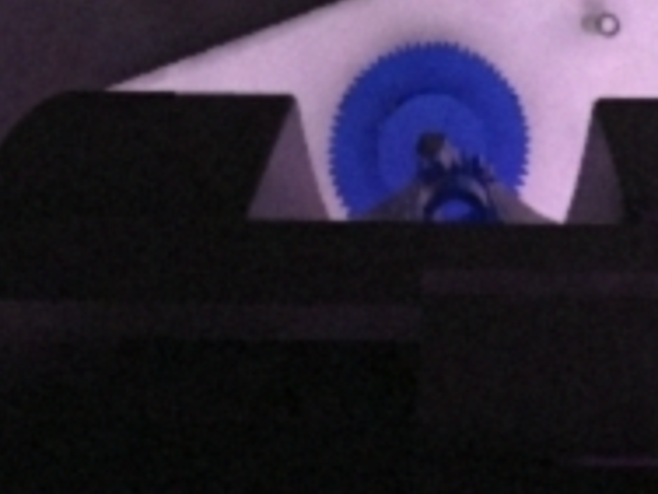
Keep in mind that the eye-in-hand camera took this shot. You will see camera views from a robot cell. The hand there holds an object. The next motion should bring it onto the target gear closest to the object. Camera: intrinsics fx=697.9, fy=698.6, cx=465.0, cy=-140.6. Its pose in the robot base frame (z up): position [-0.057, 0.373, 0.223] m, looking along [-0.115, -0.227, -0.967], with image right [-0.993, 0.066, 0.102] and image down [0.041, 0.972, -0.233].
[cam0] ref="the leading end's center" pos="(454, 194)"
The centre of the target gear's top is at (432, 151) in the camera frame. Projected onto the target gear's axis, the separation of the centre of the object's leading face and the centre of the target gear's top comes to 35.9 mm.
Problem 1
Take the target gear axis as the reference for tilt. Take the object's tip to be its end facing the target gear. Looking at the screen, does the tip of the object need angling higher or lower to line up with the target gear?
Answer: Lower

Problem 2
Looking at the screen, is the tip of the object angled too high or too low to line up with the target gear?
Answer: Too high

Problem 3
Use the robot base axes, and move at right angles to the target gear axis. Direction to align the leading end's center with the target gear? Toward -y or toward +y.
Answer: -y

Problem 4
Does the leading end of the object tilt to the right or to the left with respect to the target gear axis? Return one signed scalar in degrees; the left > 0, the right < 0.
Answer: -5

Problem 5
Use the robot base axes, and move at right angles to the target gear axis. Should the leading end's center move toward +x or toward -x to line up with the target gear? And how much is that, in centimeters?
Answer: 0.3 cm +x

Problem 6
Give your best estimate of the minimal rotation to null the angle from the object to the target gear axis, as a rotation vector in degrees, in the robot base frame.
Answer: [5, -5, 0]

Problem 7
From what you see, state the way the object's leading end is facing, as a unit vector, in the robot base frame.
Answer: [-0.09, -0.09, -0.99]

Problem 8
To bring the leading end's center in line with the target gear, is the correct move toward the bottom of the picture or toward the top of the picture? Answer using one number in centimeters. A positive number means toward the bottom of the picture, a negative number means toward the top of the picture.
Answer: -0.4

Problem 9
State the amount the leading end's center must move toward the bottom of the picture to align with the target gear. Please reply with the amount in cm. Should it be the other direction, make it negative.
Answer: -0.4

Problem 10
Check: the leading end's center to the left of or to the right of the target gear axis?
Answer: right

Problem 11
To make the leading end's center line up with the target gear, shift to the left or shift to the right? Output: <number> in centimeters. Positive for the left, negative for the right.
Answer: 0.3

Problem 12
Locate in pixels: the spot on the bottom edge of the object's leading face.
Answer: (454, 243)

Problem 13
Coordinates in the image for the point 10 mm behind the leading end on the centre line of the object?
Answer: (454, 209)

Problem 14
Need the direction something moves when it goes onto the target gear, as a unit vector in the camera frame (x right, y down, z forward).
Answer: [-0.10, 0.23, 0.97]

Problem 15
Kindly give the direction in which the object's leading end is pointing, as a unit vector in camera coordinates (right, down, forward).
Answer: [-0.02, 0.14, 0.99]

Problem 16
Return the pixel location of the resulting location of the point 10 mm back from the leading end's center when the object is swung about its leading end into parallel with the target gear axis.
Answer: (458, 204)

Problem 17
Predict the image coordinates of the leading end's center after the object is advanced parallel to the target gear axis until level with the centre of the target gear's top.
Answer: (443, 165)
